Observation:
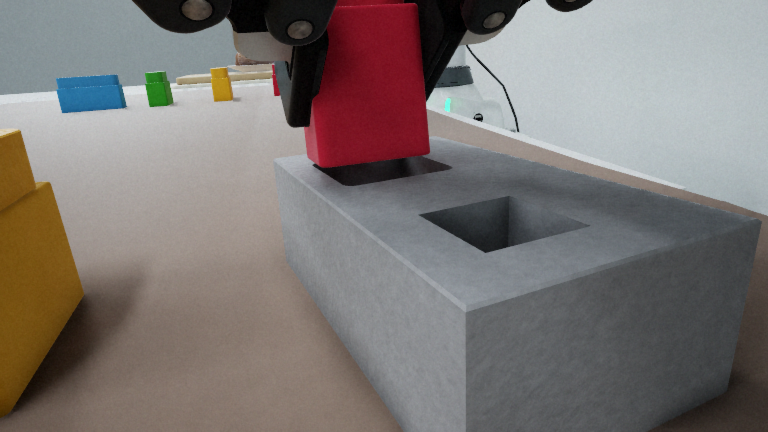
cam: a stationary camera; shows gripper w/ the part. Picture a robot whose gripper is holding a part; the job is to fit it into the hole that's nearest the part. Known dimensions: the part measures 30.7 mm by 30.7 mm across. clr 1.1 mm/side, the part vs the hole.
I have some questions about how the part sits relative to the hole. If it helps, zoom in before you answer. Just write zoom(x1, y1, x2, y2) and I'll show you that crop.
zoom(260, 0, 570, 310)
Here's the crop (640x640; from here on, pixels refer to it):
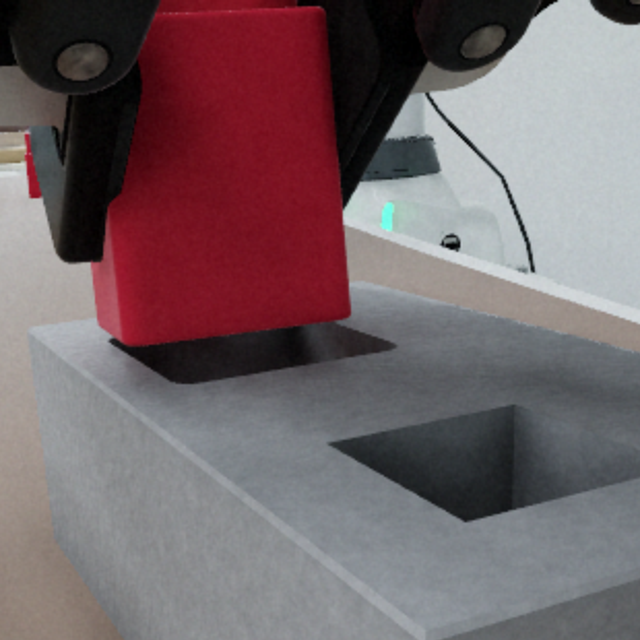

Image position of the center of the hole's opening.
[246, 342]

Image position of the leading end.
[217, 322]

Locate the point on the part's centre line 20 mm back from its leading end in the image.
[202, 177]

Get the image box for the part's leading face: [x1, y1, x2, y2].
[95, 302, 358, 348]

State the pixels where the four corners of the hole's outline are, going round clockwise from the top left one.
[102, 338], [296, 309], [406, 347], [179, 386]

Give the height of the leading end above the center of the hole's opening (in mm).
3 mm

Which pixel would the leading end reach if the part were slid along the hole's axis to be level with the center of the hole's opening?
[219, 346]

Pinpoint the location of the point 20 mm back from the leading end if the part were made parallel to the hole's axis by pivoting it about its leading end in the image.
[207, 176]

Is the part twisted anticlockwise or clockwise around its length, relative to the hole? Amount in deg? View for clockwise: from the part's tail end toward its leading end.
clockwise, 8 deg

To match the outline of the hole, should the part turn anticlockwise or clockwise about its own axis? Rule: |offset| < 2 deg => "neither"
anticlockwise

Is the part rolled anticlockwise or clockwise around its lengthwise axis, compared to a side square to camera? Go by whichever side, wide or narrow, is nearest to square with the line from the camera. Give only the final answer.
anticlockwise

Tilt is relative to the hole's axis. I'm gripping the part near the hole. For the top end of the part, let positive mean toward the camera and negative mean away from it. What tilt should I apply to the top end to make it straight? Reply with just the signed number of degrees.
5

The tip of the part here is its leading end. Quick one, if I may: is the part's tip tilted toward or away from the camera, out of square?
Toward

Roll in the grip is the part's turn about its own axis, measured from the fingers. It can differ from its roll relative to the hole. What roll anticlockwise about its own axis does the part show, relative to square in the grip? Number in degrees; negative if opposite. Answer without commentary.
-4

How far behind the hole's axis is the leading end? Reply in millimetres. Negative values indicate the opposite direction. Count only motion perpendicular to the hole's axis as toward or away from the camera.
-1
